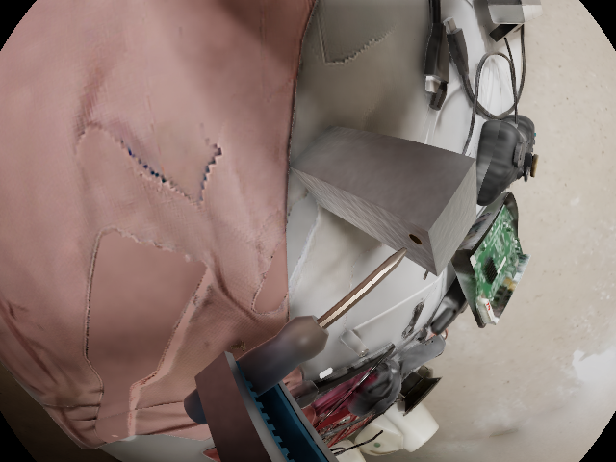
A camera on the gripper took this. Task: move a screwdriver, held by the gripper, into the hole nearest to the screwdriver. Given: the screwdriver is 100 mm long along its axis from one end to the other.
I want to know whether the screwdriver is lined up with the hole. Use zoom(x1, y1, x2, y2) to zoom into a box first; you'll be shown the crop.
zoom(360, 220, 460, 320)
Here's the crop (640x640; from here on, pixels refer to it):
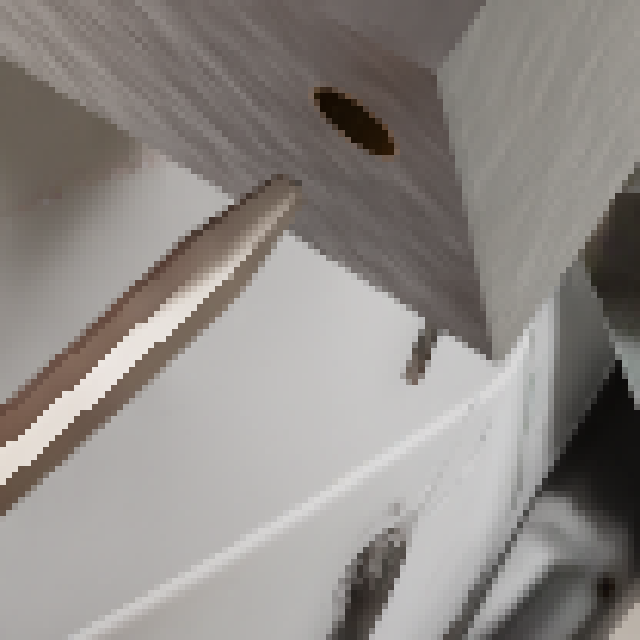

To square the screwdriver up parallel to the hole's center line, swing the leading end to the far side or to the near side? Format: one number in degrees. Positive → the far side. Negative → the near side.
0.9
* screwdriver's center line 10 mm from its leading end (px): [155, 319]

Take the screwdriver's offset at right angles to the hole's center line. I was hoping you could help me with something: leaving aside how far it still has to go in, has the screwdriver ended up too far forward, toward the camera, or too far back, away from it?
back

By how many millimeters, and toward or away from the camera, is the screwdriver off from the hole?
8 mm away from the camera.

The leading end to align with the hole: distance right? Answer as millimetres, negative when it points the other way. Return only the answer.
0
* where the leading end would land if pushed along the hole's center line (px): [315, 159]
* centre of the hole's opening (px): [354, 122]
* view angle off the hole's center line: 70.9°
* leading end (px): [298, 181]

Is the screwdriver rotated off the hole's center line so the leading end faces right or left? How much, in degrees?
7.7° right

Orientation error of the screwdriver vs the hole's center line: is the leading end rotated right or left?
right
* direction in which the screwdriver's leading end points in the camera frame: [0.75, -0.66, 0.02]
